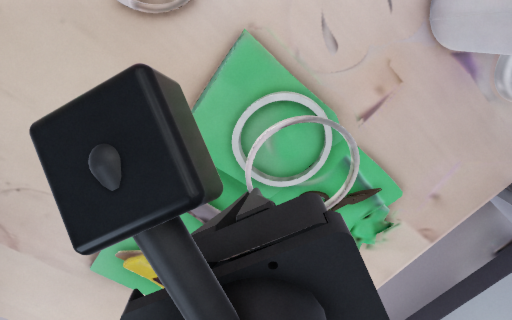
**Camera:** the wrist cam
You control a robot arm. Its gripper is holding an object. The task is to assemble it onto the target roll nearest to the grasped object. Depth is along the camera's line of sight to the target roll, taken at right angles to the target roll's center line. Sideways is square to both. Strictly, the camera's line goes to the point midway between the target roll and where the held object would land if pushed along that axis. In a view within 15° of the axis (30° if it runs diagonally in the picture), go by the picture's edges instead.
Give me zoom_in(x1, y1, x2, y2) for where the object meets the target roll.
zoom_in(190, 30, 400, 240)
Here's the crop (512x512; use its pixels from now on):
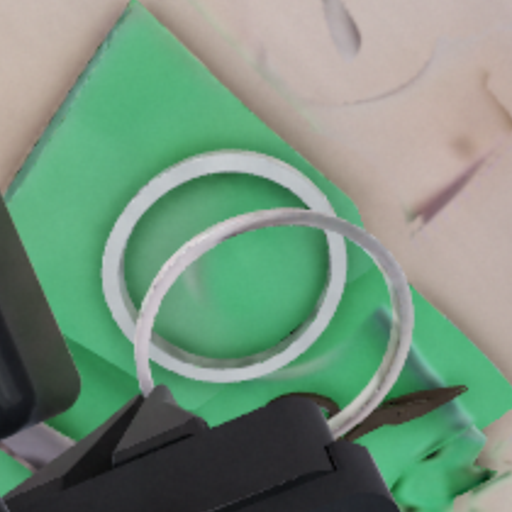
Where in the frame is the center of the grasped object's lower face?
x=269, y=343
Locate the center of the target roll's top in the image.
x=225, y=277
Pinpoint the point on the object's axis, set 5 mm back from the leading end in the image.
x=273, y=350
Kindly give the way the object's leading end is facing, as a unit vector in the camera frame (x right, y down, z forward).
[-0.05, -0.42, 0.90]
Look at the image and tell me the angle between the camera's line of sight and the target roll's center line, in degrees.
23°
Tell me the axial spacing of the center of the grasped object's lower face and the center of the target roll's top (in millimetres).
39 mm
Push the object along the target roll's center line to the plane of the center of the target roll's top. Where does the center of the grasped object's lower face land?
x=247, y=294
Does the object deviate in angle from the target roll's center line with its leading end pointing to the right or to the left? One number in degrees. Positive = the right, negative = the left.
+1
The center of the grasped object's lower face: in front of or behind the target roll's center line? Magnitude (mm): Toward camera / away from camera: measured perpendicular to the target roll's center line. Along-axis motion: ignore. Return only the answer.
Behind, 10 mm
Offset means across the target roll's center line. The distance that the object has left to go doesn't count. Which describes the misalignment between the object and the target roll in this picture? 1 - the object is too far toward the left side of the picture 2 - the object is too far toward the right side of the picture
2
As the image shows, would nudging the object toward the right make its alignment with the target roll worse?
Yes
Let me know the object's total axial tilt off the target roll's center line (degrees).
1°
